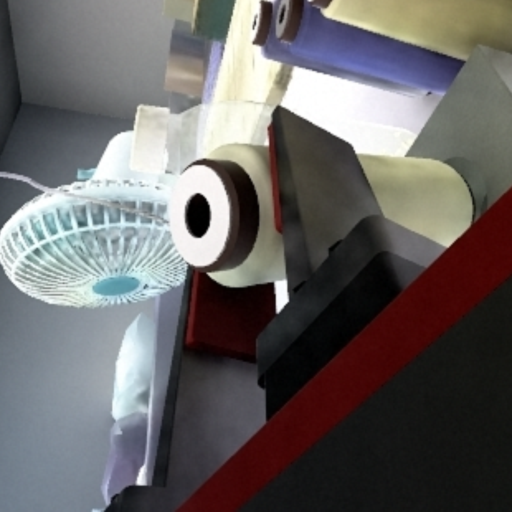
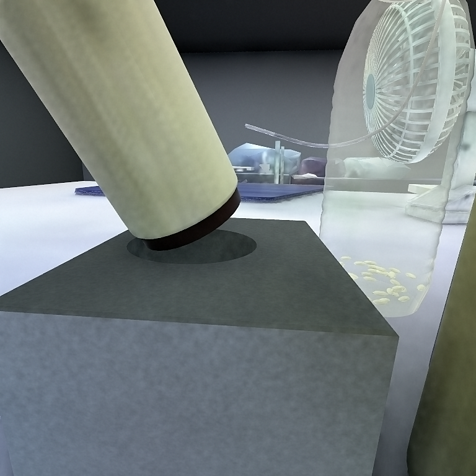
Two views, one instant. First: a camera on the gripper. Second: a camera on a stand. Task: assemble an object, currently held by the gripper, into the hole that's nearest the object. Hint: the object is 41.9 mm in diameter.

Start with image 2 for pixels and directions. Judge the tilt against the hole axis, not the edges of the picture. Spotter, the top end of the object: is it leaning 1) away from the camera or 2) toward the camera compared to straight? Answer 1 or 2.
2

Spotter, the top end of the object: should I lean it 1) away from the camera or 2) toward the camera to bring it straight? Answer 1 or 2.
1

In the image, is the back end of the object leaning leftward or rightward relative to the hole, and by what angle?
Leftward, 26°

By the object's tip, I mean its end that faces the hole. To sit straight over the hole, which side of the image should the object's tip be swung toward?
Left
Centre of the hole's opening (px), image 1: (450, 209)
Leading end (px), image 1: (432, 208)
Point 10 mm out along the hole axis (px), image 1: (431, 207)
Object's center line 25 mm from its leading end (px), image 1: (402, 209)
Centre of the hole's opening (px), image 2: (193, 242)
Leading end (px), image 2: (192, 216)
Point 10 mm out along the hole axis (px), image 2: (193, 216)
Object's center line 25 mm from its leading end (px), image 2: (156, 153)
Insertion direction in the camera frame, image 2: [-0.03, 0.97, 0.26]
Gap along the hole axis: 9.9 mm
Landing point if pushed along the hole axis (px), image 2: (192, 242)
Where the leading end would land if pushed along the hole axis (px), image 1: (450, 210)
